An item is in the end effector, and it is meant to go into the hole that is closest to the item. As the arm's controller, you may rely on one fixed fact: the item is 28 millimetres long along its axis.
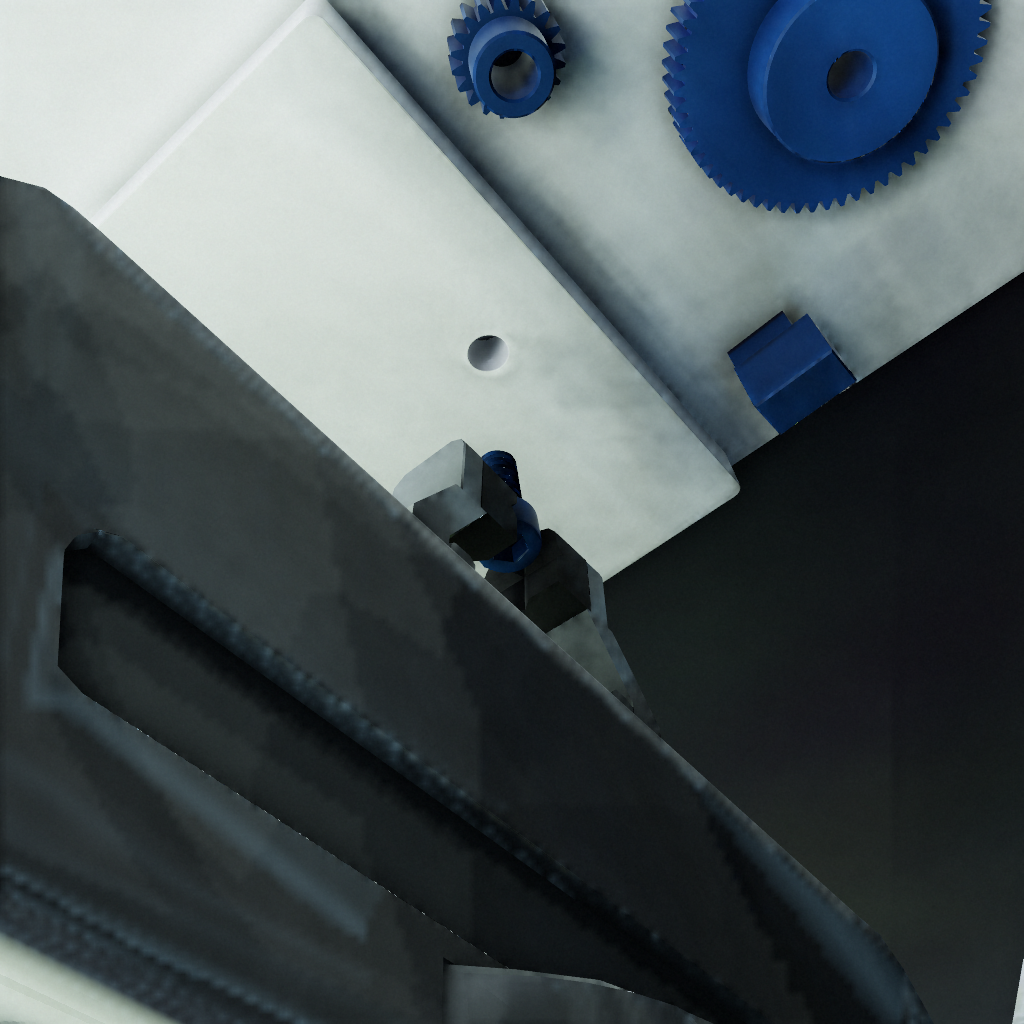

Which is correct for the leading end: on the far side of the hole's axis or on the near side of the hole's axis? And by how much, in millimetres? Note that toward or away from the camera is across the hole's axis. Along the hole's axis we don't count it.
Far side, 8 mm
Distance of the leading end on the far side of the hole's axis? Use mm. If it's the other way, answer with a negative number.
8
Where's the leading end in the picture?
(496, 465)
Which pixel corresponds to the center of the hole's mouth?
(488, 353)
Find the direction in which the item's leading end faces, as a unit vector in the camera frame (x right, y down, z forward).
[-0.08, -0.57, 0.82]
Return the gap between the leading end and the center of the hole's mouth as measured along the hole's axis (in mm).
30 mm
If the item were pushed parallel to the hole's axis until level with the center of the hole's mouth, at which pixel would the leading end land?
(483, 386)
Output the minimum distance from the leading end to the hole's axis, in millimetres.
9 mm
